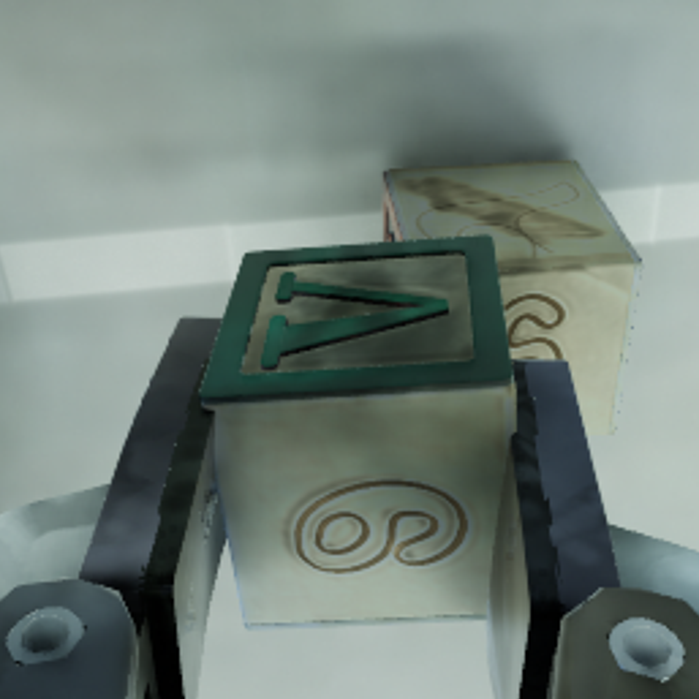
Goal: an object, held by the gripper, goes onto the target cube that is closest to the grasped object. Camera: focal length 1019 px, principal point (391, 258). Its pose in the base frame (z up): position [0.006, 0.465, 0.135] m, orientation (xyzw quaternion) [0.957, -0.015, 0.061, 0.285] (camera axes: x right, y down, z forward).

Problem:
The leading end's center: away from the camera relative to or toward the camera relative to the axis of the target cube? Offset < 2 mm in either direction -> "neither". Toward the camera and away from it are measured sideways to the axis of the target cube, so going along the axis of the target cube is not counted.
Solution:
Toward
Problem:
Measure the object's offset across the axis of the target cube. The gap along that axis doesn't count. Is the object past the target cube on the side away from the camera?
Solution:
No
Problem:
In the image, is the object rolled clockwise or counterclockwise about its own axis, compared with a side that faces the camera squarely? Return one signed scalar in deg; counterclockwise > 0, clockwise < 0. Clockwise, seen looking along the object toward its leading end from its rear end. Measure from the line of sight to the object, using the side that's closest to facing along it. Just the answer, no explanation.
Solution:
9
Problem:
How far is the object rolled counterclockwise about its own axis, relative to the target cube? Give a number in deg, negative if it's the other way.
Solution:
4
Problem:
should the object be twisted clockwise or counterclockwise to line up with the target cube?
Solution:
clockwise
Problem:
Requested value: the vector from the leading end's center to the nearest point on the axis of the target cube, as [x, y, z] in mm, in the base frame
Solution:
[20.0, -7.6, 0.0]
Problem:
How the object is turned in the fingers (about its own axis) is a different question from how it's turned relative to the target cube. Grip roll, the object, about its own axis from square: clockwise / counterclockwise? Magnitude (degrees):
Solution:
Counterclockwise, 6°
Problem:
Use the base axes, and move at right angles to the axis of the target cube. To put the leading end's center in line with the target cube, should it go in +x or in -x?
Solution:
+x
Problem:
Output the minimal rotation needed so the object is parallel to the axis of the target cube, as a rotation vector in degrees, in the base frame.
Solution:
[6, 9, 0]
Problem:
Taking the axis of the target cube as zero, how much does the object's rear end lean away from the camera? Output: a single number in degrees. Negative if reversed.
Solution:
-8
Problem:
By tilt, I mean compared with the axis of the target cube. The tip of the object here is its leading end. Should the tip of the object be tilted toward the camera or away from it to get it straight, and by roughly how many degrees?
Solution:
Toward the camera, 8°
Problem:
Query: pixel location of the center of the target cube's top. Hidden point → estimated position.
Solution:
(521, 362)
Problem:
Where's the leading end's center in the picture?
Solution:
(377, 350)
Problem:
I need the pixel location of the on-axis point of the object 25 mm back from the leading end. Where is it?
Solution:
(366, 483)
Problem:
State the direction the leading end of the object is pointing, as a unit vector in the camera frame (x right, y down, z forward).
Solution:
[0.03, -0.46, 0.89]
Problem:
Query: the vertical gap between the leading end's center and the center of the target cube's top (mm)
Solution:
4.9 mm
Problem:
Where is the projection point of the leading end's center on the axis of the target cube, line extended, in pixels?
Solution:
(529, 385)
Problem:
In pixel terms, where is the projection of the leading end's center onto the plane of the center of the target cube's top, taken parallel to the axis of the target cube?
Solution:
(373, 327)
